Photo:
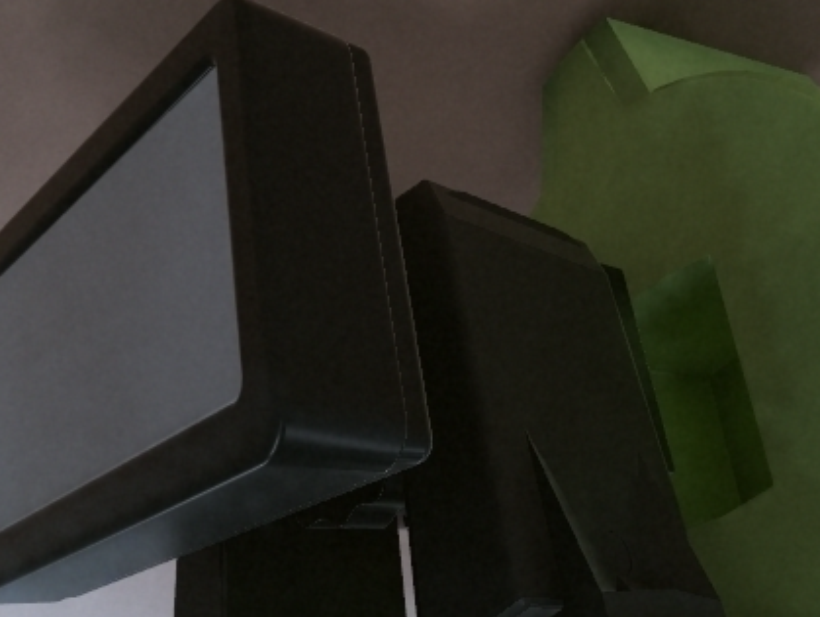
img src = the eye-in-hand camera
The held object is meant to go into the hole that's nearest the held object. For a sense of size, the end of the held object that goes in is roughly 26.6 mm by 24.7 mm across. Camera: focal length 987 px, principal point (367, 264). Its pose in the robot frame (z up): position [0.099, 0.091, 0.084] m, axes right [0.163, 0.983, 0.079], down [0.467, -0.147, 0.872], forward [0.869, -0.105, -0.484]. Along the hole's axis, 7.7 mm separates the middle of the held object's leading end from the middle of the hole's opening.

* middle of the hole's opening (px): (649, 412)
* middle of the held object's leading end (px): (553, 403)
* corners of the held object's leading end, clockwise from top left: (455, 349), (623, 268), (677, 472), (488, 530)
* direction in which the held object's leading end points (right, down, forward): [0.76, 0.18, 0.63]
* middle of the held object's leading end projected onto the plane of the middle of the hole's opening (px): (607, 409)
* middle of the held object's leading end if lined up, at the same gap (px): (592, 406)
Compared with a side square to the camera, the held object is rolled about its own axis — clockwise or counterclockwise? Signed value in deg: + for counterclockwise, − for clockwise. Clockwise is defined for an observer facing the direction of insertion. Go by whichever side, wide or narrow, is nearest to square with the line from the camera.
24
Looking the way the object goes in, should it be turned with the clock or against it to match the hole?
Against it
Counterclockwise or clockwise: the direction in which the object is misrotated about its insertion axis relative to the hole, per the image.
clockwise
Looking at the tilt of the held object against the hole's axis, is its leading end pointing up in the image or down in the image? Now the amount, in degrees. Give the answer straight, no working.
down, 2 degrees
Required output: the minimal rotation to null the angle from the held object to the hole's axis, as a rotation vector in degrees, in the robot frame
[4, -3, 15]
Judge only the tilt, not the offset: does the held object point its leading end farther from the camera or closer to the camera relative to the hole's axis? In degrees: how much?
farther, 16 degrees
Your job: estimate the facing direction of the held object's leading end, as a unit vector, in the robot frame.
[0.75, 0.65, -0.09]
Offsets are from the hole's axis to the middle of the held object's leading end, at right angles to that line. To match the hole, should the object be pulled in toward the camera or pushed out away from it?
Pulled in
